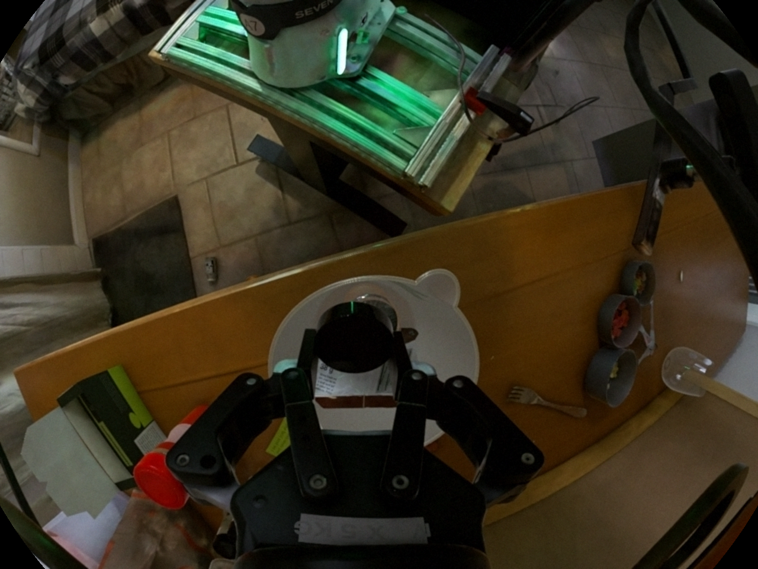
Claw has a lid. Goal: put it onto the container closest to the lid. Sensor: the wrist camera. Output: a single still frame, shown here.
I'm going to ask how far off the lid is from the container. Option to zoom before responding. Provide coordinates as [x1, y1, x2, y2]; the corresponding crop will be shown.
[290, 240, 450, 400]
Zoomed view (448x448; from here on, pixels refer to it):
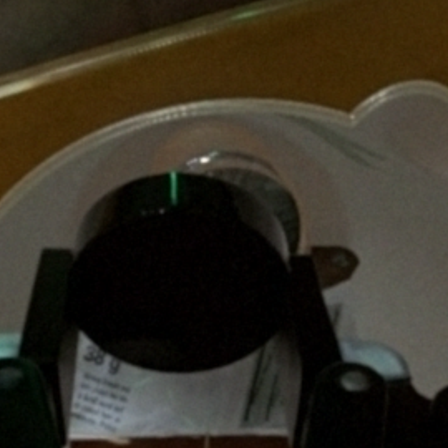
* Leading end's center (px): (179, 259)
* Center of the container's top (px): (226, 233)
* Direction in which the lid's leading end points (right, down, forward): [-0.07, -0.53, 0.85]
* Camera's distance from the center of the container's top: 22.1 cm
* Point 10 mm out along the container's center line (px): (229, 243)
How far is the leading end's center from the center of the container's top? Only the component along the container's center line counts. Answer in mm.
Unclear when looking along the axis: roughly 27 to 50 mm. A side view would help.
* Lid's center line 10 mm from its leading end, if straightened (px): (180, 273)
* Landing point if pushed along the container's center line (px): (176, 213)
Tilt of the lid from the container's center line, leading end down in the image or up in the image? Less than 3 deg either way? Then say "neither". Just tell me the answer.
Up
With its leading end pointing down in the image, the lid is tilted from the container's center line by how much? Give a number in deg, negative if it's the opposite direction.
-25.2
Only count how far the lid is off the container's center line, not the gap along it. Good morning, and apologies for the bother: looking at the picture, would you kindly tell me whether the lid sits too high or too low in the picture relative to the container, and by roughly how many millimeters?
Too high, by 5.7 mm
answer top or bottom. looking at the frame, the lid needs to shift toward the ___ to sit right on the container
bottom
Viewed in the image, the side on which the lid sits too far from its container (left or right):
Left
